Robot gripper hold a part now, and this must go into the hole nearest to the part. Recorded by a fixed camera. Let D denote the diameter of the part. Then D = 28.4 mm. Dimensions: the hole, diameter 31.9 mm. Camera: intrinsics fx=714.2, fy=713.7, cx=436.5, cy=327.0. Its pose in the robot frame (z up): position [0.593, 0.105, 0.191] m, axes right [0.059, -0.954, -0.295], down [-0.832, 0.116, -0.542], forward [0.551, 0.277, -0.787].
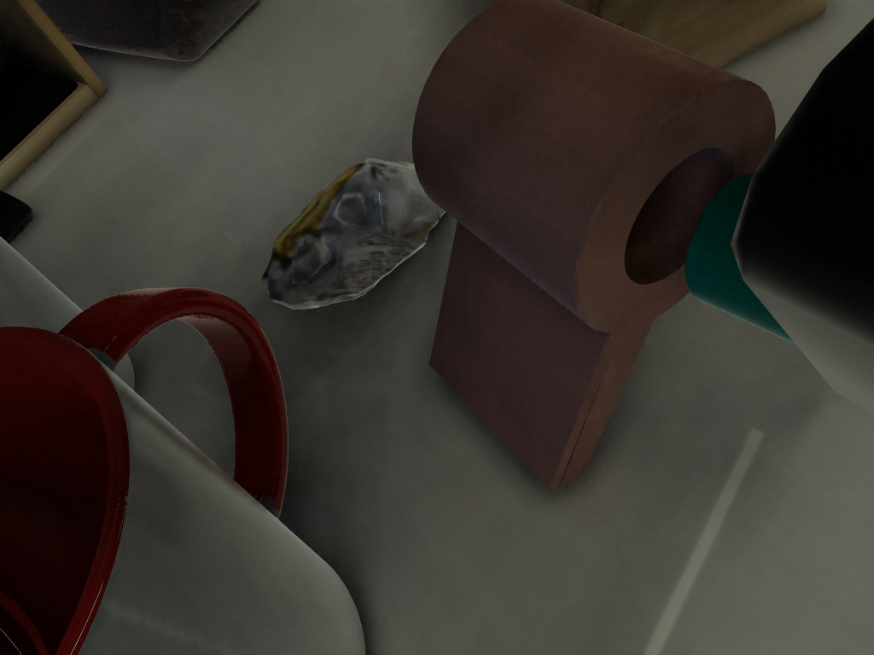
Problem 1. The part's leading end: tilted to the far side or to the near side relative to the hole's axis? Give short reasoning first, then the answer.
Leading end at (726, 237)
10 mm back along its center line: (770, 253)
If it were straight, that would be at (767, 261)
The difference has a component of 1.6 px to the near side
At about 1.83 px/mm, that's 1.6 / 1.83 = 0.9 mm
Its rear end leans asin(0.9 / 10) = 5° that way, so its leading end points to the far side
So: Far side

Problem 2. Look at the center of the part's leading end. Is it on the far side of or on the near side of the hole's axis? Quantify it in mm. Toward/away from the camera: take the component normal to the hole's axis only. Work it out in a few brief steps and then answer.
Leading end at (726, 237), hole at (680, 219)
Gap along the axis ≈ 7.2 mm
Pushed straight in, it lands at (699, 221)
Its miss has a component of 17.4 px to the far side
Scale that way ≈ 2.16 px/mm
Offset = 17.4 / 2.16 = 8.1 mm
So: Far side, 8.1 mm

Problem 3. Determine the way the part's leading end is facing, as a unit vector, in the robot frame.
[0.69, 0.70, -0.16]

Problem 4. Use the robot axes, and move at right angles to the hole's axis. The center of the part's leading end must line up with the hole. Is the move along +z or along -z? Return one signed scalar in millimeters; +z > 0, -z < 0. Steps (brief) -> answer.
Move toward the bottom of the picture ≈ 1.7 mm, along [-0.55, 0.64, -0.53]
Move to the far side ≈ -8.1 mm, along [0.35, -0.41, -0.85]
z: 1.7 × -0.53 + -8.1 × -0.85 = 6.0 mm
So: 6.0

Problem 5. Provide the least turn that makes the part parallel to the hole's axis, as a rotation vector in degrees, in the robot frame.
[6, -7, -5]

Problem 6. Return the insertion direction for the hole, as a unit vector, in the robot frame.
[0.76, 0.65, 0.00]
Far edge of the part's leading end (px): (754, 253)
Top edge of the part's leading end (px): (759, 174)
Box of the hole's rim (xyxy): [624, 147, 733, 284]
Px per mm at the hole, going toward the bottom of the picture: 5.0
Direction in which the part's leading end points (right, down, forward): [-0.58, -0.41, 0.70]
